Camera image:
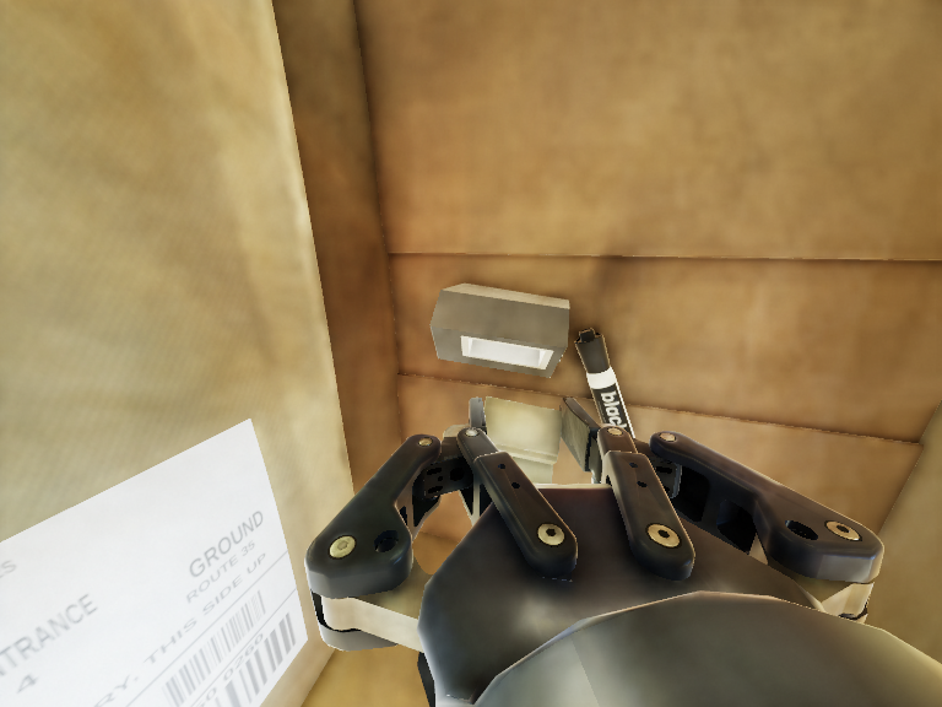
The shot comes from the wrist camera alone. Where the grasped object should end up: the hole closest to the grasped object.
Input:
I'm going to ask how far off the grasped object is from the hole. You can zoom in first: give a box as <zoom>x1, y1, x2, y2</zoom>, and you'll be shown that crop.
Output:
<zoom>420, 310, 620, 510</zoom>
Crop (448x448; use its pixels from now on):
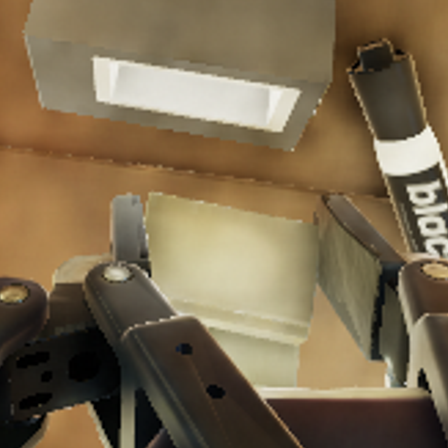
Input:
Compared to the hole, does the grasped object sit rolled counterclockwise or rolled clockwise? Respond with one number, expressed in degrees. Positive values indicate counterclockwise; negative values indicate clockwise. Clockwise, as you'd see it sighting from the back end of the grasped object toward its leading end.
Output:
0
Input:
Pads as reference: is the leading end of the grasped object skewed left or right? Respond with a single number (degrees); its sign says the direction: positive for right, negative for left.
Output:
13
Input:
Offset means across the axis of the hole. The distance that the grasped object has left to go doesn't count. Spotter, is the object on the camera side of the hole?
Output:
No
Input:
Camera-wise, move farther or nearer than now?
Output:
Nearer
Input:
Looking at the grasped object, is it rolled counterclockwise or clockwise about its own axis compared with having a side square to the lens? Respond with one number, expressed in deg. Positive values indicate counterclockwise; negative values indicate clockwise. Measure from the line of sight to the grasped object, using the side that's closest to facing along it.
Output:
-5
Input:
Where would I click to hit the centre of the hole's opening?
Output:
(191, 95)
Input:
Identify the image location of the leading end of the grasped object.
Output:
(230, 218)
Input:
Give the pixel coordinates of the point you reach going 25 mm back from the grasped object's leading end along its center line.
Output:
(216, 317)
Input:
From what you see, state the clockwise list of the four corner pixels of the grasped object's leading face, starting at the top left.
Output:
(149, 189), (324, 223), (305, 246), (147, 214)
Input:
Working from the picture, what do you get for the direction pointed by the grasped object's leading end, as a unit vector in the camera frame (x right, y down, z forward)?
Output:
[0.21, -0.86, 0.46]
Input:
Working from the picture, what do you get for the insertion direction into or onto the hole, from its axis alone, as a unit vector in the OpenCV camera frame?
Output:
[0.19, -0.87, 0.45]
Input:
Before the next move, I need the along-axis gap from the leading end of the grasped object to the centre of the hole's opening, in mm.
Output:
28.7 mm
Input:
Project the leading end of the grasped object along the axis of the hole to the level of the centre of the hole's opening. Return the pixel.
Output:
(242, 119)
